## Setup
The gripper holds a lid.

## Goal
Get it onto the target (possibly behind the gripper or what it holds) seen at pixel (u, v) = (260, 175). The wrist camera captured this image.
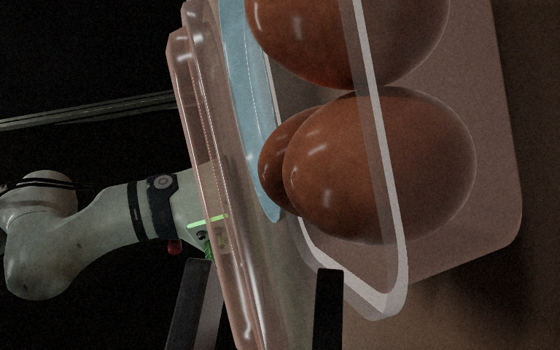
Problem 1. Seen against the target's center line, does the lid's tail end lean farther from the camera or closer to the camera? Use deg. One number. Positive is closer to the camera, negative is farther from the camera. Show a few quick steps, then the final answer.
If it were straight, the lid would be seen about 85° from end-on
It's seen about 86° from end-on
Its tail end leans 86 - 85 = 1° farther from the camera, so its leading end points closer to the camera
=> -1
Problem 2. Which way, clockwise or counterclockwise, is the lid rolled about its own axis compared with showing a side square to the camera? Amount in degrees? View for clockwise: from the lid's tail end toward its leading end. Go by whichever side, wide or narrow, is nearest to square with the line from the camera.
Clockwise, 8°
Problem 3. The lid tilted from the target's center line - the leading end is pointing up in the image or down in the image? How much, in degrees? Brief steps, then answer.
Leading end at [237, 181]
10 mm back along its center line: [208, 188]
If it were straight, that would be at [208, 188]
The difference has a component of 0.5 px down in the image
At about 3.03 px/mm, that's 0.5 / 3.03 = 0.2 mm
Its tail end leans asin(0.2 / 10) = 1° that way, so its leading end points up in the image
=> Up, 1°
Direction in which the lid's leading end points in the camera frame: [0.96, -0.23, 0.16]
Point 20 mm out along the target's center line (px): [200, 189]
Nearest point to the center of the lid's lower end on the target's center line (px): [238, 180]
